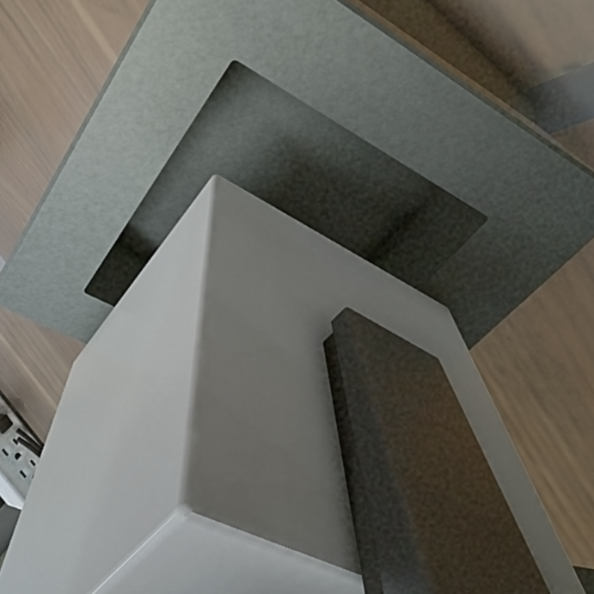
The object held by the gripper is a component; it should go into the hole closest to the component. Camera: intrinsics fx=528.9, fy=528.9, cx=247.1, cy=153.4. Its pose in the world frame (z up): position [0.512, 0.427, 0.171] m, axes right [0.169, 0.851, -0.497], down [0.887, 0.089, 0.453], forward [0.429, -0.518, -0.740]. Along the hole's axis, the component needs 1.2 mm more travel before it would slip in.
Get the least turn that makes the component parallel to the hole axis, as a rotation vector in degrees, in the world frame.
[0, -1, 1]
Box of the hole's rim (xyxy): [82, 58, 489, 397]

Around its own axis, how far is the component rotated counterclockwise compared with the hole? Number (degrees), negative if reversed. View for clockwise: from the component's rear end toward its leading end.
-1.5

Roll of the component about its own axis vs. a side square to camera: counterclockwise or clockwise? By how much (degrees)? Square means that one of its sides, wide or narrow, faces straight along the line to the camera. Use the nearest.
35.9° clockwise
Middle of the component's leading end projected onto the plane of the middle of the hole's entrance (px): (255, 331)

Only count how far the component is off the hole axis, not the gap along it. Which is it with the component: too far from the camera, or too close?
Too far from the camera, 21.9 mm.

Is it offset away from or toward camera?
Away
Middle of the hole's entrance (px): (279, 256)
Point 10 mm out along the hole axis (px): (282, 285)
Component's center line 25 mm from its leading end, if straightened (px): (258, 428)
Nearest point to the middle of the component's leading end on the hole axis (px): (279, 259)

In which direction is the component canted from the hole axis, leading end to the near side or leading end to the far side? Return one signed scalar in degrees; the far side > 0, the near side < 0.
-1.4

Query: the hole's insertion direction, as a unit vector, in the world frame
[0.00, -0.51, -0.86]
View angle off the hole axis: 36.9°
